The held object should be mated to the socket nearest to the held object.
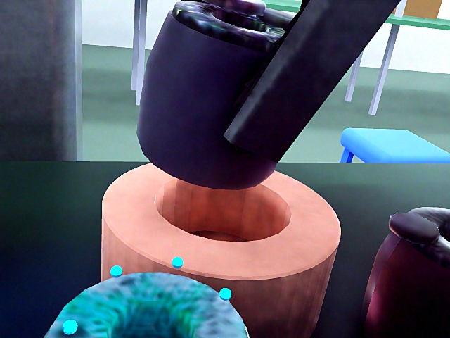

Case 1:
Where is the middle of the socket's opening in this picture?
[223, 203]

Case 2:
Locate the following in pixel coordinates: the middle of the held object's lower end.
[205, 152]

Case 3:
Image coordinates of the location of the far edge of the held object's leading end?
[211, 126]

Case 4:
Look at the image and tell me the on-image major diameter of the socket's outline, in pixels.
137

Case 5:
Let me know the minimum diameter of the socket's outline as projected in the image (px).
66

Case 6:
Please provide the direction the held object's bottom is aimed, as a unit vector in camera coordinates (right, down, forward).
[-0.25, 0.85, 0.47]

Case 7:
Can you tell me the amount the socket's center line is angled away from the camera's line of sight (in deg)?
62

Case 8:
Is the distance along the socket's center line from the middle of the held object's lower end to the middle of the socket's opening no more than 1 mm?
no

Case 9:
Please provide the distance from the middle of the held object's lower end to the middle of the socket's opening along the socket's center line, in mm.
21.4

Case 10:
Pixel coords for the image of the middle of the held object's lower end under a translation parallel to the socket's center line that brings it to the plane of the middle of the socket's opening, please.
[199, 204]

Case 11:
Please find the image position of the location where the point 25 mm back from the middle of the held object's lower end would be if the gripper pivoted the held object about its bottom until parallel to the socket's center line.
[213, 83]

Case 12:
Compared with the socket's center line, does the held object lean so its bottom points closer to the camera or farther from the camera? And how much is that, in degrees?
5° farther

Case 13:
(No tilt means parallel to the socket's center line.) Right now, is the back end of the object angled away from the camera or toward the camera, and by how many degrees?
Toward the camera, 5 degrees

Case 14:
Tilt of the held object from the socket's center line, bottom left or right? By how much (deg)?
8° left

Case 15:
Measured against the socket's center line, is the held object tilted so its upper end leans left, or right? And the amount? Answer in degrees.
8° right

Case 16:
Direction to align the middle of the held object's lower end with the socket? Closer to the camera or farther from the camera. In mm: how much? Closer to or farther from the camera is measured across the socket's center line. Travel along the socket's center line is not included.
3.6 mm farther
